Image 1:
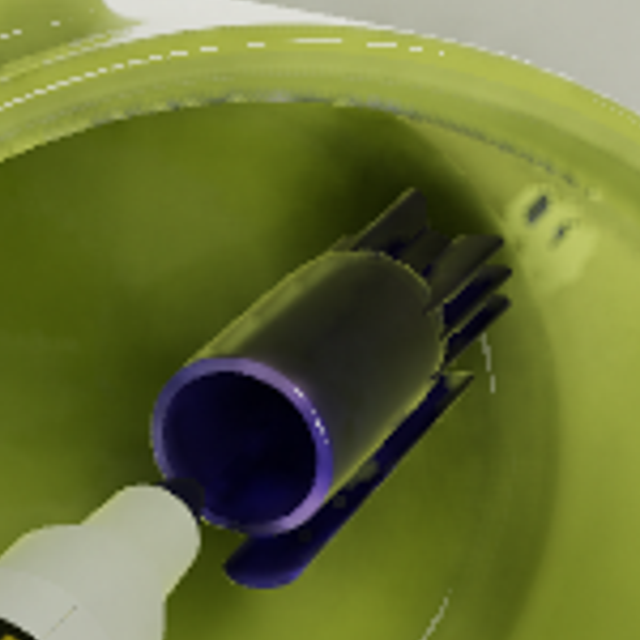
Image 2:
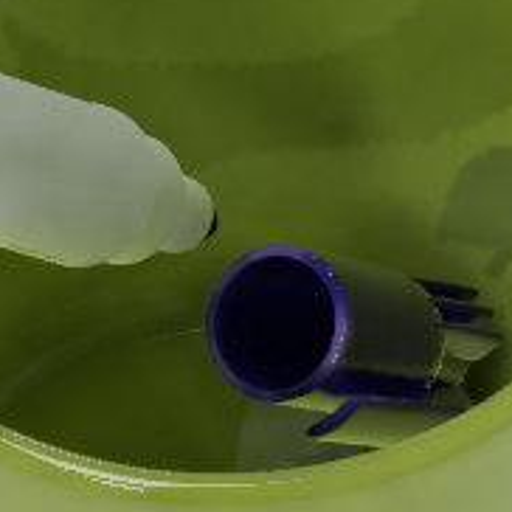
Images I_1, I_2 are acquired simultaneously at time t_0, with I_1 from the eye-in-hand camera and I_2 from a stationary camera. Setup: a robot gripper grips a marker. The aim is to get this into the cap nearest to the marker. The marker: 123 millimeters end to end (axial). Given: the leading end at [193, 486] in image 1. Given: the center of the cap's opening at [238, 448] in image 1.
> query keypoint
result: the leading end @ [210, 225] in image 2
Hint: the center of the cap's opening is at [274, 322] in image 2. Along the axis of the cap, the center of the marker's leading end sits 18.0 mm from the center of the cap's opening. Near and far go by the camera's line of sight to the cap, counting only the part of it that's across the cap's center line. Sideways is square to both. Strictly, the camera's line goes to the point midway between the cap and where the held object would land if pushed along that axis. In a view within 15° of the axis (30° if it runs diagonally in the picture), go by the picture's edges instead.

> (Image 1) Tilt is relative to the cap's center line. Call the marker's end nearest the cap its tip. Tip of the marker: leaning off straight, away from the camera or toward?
Away

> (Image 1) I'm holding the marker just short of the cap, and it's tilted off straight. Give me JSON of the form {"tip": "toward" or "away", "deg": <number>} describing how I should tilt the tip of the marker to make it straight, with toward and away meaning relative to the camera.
{"tip": "toward", "deg": 2}

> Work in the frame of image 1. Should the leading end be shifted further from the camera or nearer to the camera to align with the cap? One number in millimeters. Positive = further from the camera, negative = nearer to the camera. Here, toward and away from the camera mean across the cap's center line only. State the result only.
8.0
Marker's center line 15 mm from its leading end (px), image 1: [106, 578]
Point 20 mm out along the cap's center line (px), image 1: [120, 560]
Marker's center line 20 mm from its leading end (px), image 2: [122, 197]
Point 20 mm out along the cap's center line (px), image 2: [182, 304]
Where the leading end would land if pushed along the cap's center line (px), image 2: [293, 243]
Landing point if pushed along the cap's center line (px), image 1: [298, 386]

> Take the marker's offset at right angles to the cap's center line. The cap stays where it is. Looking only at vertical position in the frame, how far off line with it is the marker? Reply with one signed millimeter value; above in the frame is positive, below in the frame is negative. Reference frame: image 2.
+8.0 mm
